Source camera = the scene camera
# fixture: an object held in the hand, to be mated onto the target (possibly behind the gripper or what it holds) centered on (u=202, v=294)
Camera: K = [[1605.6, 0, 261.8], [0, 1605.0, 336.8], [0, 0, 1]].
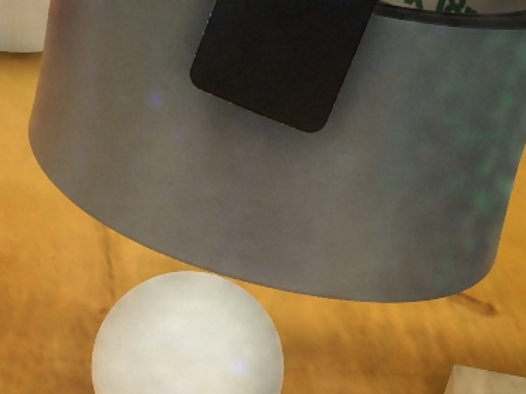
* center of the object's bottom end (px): (265, 181)
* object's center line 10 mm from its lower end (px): (279, 132)
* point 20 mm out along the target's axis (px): (218, 213)
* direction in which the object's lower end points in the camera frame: [-0.25, 0.86, 0.44]
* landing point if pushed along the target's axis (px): (236, 315)
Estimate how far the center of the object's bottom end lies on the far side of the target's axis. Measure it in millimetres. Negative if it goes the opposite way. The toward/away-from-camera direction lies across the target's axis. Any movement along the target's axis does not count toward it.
-4.3
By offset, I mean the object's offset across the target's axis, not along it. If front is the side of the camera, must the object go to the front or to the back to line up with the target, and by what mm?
To the back, 4.3 mm.
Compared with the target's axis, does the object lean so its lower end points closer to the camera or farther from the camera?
closer
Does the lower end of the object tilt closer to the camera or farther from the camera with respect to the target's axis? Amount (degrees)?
closer, 12°
